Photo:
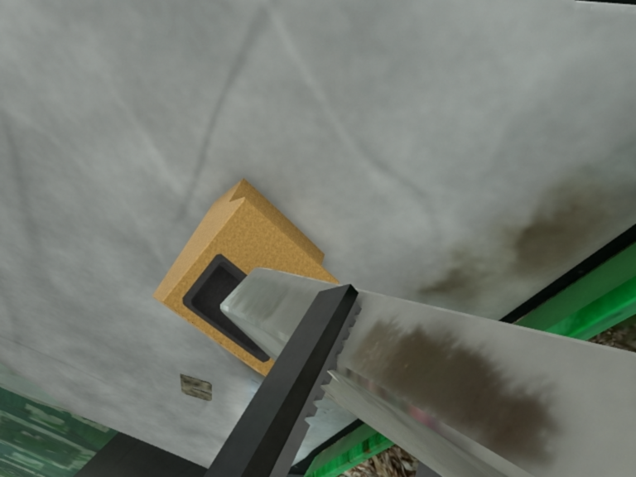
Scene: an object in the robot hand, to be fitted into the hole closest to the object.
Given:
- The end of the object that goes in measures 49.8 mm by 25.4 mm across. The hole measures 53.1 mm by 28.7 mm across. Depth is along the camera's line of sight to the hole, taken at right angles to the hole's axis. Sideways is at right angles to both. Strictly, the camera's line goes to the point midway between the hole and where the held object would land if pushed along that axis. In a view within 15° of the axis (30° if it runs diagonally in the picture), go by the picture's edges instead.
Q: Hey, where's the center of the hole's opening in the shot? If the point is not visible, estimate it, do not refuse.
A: (242, 309)
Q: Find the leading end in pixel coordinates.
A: (267, 317)
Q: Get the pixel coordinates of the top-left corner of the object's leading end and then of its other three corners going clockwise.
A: (257, 270), (310, 323), (277, 363), (220, 310)
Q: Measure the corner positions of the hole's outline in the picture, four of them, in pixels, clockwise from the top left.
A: (222, 259), (290, 315), (262, 357), (188, 303)
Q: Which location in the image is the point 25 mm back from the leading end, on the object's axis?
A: (288, 328)
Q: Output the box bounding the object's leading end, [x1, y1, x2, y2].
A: [220, 270, 310, 363]
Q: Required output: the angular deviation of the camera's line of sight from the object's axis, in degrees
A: 24
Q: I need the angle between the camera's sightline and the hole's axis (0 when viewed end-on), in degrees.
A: 21
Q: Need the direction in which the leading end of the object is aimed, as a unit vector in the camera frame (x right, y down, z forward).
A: [-0.46, -0.02, 0.89]
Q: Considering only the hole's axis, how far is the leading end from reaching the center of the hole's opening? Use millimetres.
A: 35 mm
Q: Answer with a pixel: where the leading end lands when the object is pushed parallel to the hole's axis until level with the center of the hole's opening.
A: (242, 309)
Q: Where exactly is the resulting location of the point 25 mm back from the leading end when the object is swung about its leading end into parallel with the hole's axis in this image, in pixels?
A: (290, 324)
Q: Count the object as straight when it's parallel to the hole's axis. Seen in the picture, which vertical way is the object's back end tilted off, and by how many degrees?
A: Down, 4°
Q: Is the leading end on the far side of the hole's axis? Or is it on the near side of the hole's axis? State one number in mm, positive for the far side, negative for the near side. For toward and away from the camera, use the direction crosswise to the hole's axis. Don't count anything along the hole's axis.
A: 0
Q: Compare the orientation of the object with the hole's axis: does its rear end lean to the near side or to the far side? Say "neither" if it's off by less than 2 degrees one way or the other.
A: neither
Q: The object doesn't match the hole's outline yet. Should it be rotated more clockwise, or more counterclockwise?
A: It should be rotated more counterclockwise.
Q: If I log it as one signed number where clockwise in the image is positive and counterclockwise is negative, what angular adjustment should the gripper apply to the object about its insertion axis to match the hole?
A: -6°
